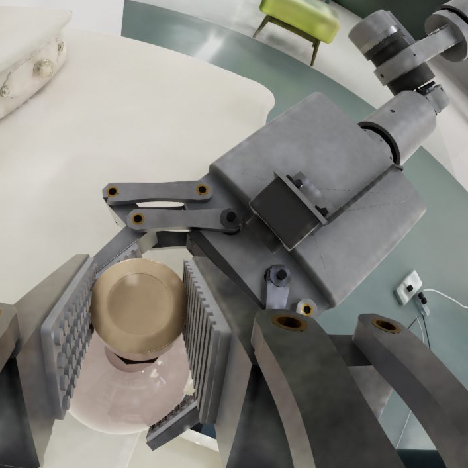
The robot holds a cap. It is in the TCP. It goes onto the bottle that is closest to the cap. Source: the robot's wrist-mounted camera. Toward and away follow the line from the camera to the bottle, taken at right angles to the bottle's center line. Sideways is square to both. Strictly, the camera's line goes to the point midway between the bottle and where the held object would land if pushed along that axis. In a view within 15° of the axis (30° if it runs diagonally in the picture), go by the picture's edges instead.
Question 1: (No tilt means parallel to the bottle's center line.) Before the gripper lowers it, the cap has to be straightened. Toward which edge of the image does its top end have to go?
Right
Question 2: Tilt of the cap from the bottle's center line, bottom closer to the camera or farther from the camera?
farther
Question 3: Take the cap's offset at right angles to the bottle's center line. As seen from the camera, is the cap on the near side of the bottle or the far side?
far
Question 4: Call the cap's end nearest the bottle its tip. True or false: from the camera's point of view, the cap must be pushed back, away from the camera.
False
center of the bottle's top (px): [137, 331]
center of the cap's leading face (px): [139, 316]
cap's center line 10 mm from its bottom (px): [139, 307]
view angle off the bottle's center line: 15.0 deg
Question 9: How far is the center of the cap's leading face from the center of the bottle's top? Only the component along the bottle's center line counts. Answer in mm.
Unclear when looking along the axis: about 0 to 9 mm. A look from the side would help.
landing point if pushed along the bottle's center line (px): [137, 320]
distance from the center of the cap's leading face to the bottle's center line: 3.6 mm
